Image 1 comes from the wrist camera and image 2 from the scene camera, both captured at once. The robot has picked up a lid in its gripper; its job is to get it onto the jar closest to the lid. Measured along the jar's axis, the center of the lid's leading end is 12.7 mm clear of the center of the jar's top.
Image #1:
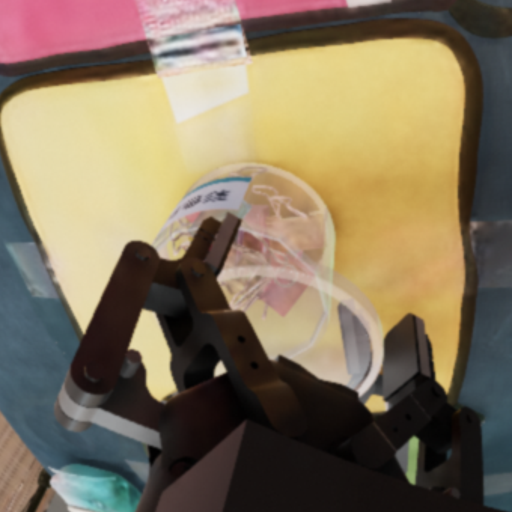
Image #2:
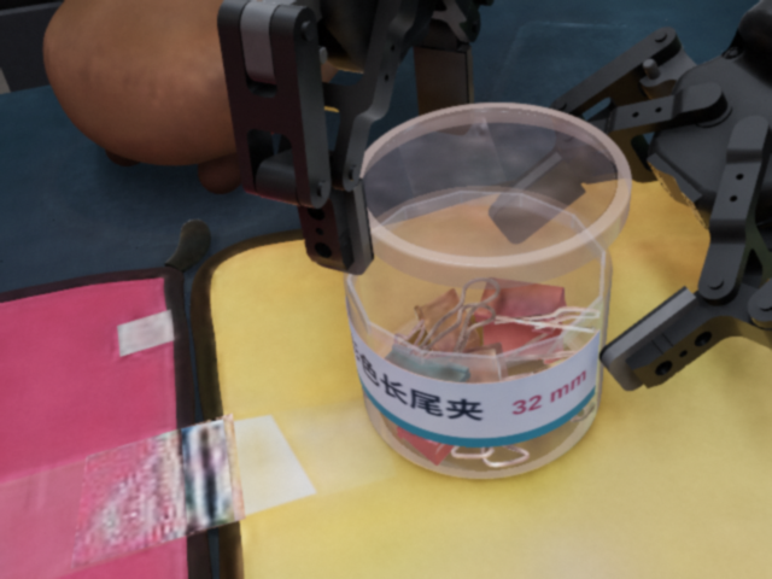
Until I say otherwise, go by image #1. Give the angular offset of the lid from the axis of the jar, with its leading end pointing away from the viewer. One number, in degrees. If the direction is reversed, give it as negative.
0
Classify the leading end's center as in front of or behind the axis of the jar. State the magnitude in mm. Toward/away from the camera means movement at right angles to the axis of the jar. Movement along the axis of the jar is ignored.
3.1 mm behind
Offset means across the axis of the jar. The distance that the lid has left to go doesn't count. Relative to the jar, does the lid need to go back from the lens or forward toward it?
Forward toward the lens, 3.1 mm.
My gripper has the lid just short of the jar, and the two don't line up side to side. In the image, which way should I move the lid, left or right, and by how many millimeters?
Left, 23.8 mm
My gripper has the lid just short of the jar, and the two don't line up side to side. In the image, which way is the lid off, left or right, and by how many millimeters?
Right, 23.8 mm
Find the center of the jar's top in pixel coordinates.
(231, 304)
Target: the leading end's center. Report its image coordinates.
(274, 339)
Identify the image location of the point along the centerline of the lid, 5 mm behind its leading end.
(272, 347)
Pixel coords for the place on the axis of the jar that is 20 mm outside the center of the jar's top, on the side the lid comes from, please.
(222, 333)
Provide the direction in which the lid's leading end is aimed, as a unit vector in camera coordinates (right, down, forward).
[0.18, -0.44, 0.88]
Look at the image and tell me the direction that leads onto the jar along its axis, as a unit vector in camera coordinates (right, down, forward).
[0.18, -0.44, 0.88]
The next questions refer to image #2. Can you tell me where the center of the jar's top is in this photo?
(475, 265)
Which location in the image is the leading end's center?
(488, 196)
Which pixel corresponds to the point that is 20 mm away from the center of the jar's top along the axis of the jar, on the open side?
(473, 221)
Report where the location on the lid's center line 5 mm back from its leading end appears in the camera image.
(488, 185)
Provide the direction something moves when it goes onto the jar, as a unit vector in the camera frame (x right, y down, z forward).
[0.10, 0.74, 0.66]
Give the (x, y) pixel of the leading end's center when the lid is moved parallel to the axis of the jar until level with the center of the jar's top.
(489, 224)
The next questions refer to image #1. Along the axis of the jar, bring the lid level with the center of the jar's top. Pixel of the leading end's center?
(278, 321)
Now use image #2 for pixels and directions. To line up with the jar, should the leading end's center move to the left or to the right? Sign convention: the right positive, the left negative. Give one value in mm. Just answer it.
-5.5
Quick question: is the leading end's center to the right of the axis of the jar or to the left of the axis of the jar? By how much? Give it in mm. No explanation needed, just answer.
5.5 mm right
